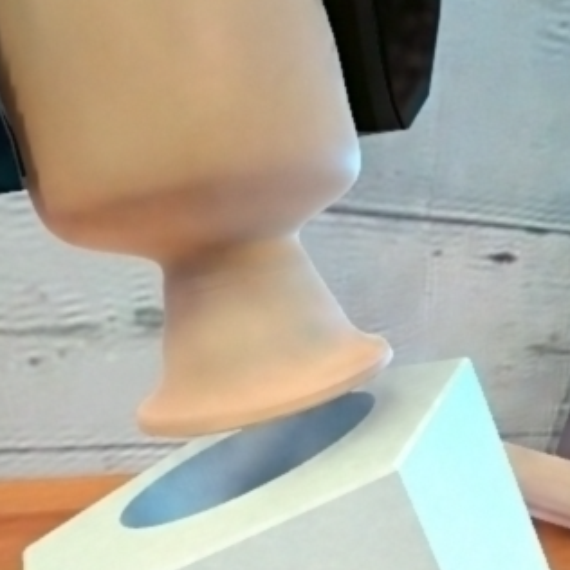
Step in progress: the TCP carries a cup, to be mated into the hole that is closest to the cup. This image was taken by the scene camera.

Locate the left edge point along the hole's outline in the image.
(122, 512)
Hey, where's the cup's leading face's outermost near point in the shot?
(291, 416)
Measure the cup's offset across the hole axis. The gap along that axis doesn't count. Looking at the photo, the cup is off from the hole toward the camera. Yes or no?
Yes
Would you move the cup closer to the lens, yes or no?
No
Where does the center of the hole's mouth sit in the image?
(254, 448)
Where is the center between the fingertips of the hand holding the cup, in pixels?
(203, 161)
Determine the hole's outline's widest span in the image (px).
284 px
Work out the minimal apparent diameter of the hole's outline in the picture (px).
59 px
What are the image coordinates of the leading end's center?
(271, 384)
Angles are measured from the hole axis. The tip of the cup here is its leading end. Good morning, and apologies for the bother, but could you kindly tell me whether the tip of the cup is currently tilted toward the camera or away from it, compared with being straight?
Away
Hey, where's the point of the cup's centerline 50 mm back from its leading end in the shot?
(175, 66)
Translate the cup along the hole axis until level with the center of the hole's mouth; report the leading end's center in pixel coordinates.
(297, 439)
